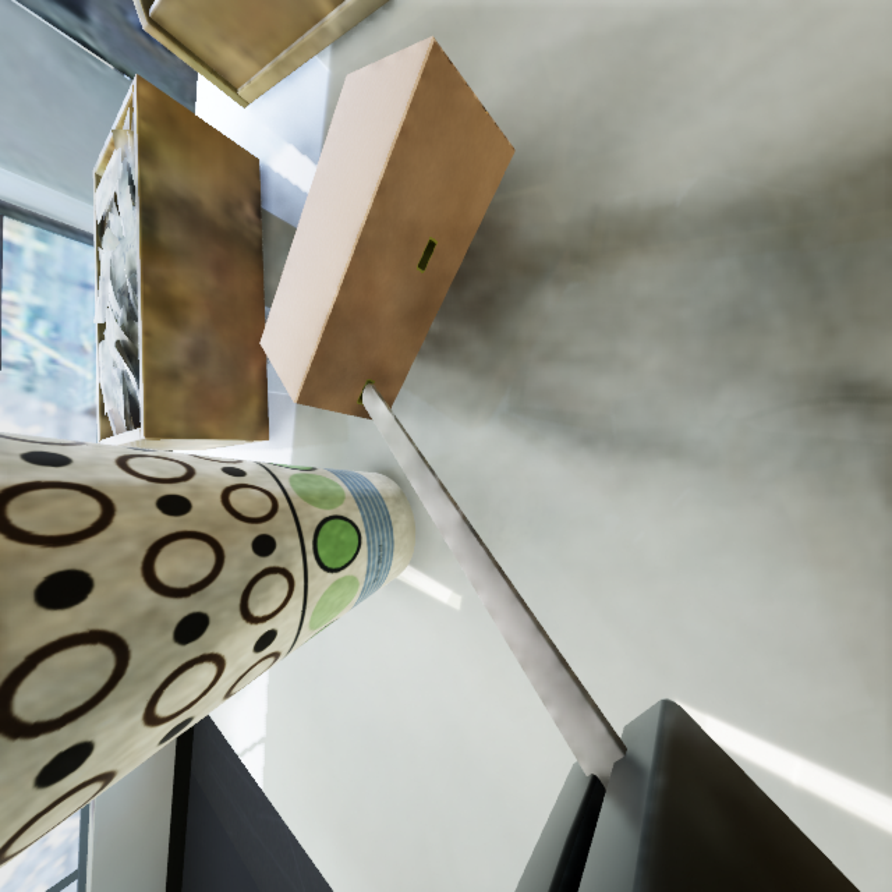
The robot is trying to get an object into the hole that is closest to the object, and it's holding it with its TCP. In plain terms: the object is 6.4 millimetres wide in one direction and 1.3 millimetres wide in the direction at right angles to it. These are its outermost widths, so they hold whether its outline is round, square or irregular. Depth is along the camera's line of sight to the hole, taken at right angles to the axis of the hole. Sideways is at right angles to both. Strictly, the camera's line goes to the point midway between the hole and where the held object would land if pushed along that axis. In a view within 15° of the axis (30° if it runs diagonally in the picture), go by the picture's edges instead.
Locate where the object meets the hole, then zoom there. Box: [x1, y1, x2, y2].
[300, 350, 450, 500]
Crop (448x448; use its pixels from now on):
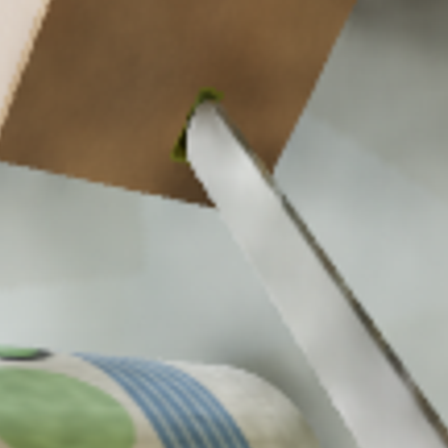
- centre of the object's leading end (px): [196, 119]
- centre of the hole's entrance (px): [196, 125]
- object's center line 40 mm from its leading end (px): [376, 398]
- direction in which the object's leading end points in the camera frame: [-0.47, -0.59, 0.66]
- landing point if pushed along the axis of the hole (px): [171, 91]
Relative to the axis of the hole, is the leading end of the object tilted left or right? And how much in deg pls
right, 5.4 degrees
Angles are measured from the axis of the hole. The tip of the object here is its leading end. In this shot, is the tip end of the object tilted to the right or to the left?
It's tilted to the right.
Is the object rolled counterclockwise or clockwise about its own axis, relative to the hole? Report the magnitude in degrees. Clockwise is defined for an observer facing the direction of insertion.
counterclockwise, 5.1 degrees
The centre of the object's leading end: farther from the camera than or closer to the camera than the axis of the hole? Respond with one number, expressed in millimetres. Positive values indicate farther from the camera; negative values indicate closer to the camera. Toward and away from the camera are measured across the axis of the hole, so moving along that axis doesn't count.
-4.9
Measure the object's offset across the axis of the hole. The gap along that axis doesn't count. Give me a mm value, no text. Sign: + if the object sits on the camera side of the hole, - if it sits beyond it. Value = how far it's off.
4.9
